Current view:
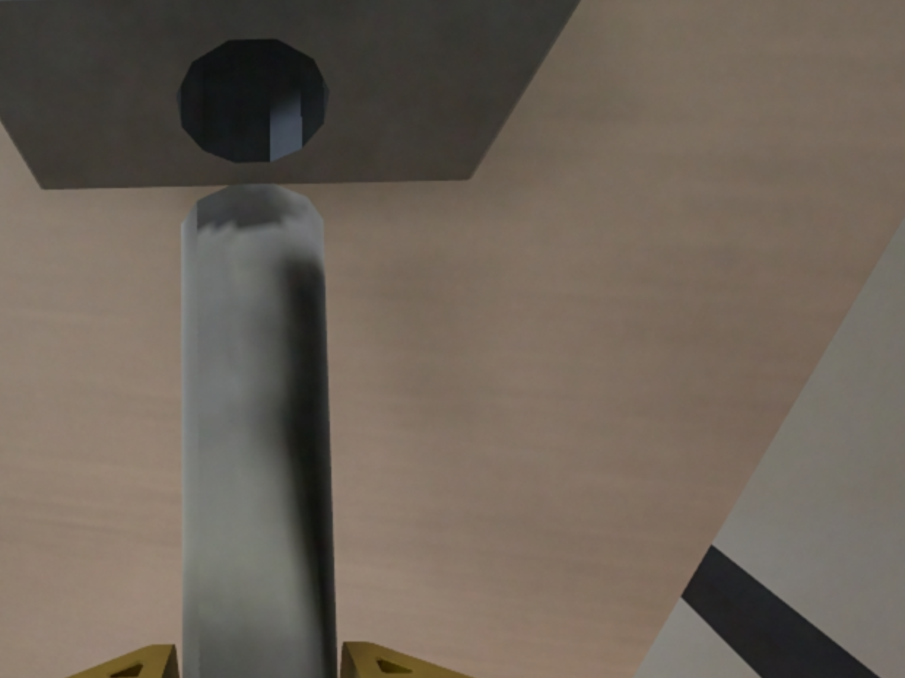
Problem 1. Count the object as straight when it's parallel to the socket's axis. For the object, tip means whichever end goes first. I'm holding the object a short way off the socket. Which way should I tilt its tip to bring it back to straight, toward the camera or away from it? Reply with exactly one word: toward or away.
toward
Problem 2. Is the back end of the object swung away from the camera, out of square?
No
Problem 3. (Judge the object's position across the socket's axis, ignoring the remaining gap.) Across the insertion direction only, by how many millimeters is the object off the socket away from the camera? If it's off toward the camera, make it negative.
+1.6 mm
